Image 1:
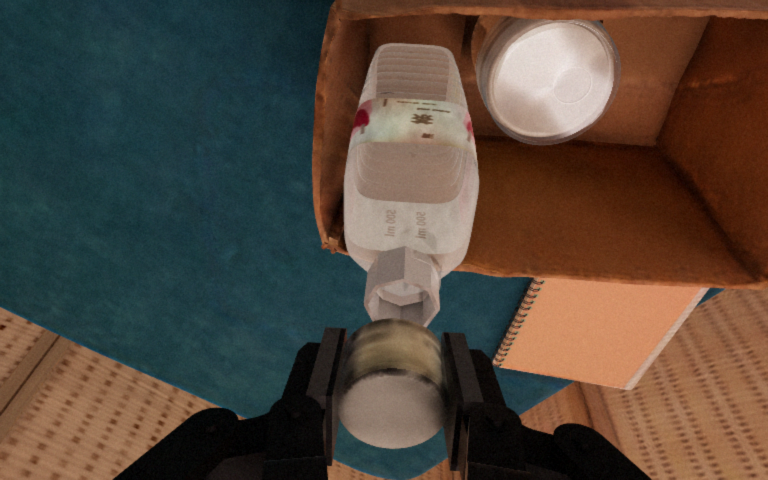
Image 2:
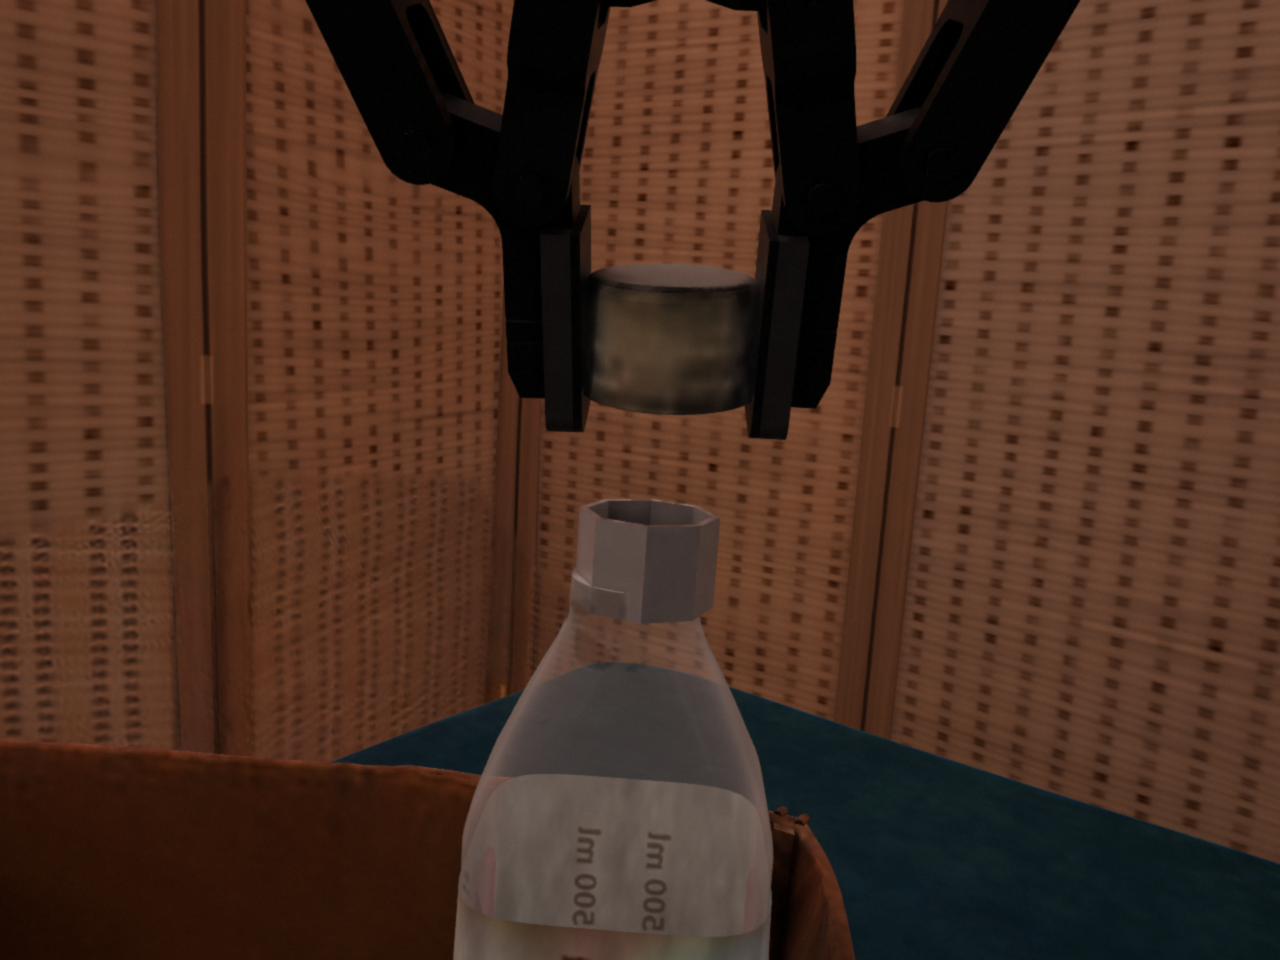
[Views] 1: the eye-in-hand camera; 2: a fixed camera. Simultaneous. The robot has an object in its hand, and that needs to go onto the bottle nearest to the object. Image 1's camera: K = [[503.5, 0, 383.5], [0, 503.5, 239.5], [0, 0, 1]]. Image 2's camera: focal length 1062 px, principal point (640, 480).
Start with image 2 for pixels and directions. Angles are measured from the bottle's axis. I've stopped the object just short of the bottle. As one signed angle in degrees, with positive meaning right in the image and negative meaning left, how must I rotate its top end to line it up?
1.6°

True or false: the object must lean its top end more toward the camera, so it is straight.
False

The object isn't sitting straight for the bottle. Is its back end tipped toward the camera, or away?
Toward

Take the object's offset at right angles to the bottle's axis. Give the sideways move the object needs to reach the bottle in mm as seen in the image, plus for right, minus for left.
-2.1 mm
